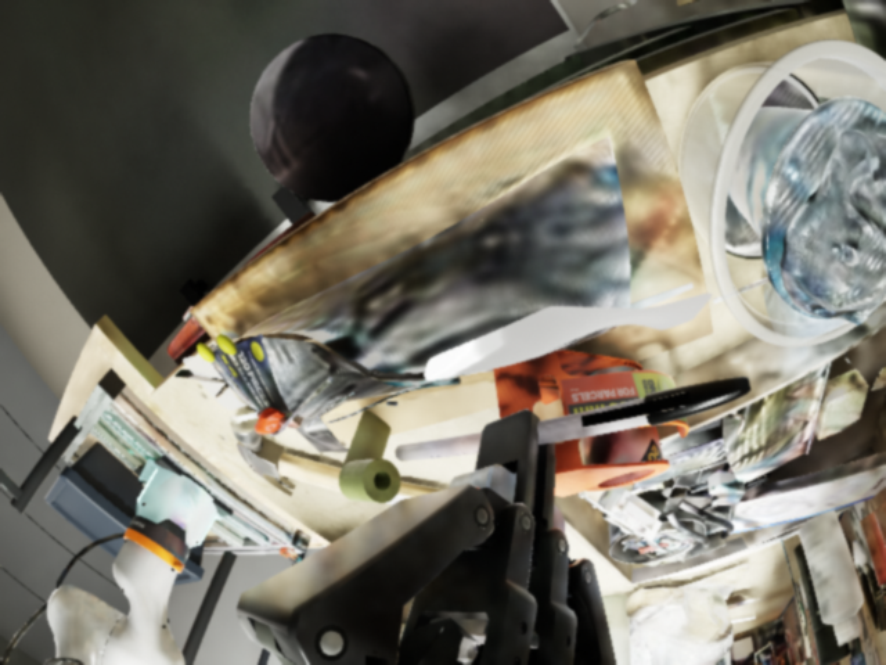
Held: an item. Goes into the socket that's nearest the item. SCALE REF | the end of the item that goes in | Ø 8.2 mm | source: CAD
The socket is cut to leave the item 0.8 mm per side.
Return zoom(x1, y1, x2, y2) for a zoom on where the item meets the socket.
zoom(340, 360, 480, 500)
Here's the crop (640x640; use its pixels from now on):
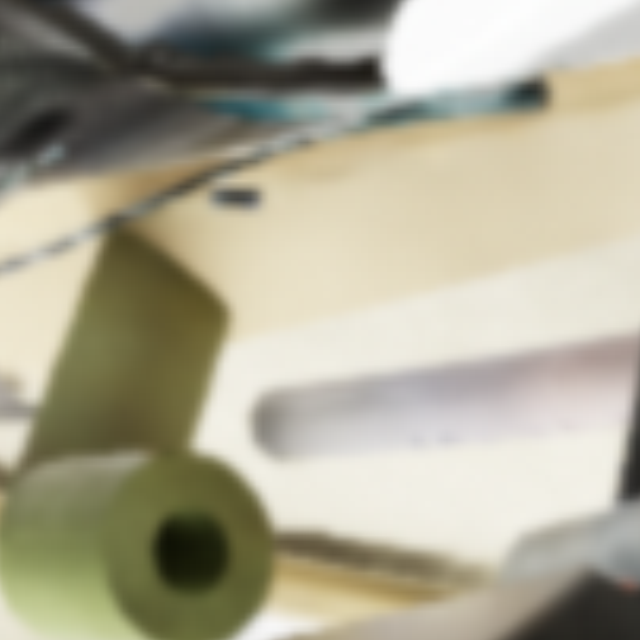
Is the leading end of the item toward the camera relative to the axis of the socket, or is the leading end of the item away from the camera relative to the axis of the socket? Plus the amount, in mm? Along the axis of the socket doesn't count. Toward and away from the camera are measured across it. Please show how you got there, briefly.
Leading end at (277, 424), socket at (191, 552)
Gap along the axis ≈ 12.0 mm
Pushed straight in, it lands at (216, 431)
Its miss has a component of 34.0 px away from the camera
Scale that way ≈ 7.57 px/mm
Offset = 34.0 / 7.57 = 4.5 mm
Answer: 4.5 mm away
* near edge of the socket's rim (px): (153, 555)
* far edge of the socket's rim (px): (229, 548)
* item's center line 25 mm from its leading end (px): (430, 406)
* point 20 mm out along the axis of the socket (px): (298, 550)
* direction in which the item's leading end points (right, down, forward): [-0.67, 0.30, 0.68]
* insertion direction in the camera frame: [-0.65, 0.30, 0.69]
